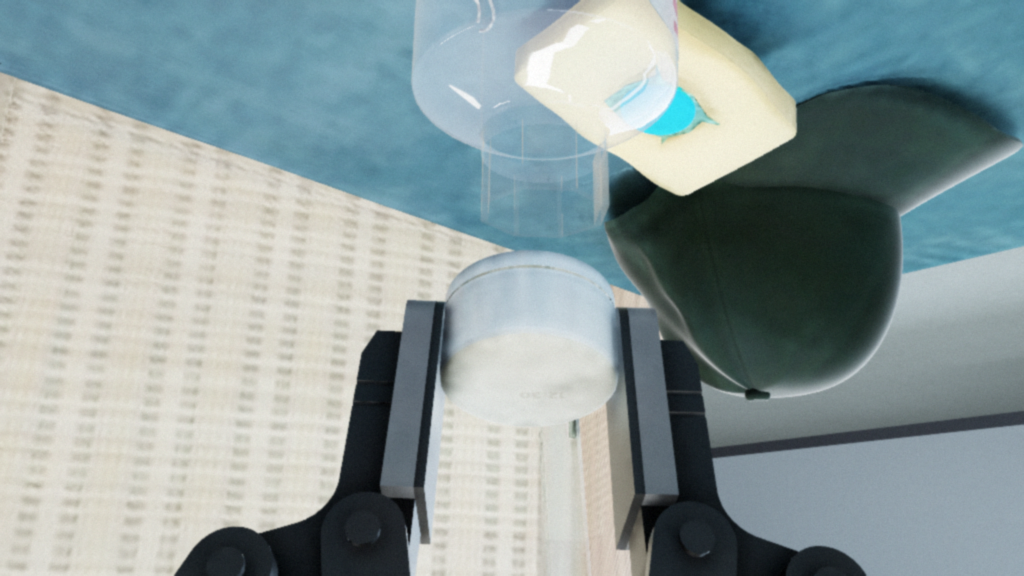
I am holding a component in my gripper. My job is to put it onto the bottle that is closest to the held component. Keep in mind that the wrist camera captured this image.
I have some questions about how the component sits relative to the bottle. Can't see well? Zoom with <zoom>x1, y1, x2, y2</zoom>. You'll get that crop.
<zoom>320, 140, 670, 490</zoom>
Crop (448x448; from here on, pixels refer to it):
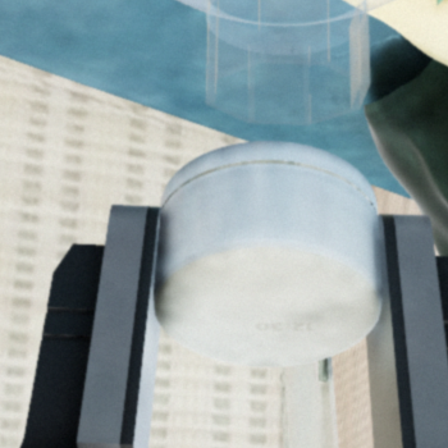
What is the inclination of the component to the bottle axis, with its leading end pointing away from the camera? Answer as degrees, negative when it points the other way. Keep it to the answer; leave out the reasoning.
19
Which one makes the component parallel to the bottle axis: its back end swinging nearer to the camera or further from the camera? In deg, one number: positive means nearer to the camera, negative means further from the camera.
-19
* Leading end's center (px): (268, 210)
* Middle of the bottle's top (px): (285, 94)
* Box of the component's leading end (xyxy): [160, 139, 376, 270]
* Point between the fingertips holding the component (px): (266, 282)
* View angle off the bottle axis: 66°
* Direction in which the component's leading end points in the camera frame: [0.02, -0.79, 0.62]
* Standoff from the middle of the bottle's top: 19.8 mm
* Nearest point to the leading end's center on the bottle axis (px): (285, 217)
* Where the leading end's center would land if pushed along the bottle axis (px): (269, 85)
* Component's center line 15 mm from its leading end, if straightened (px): (267, 311)
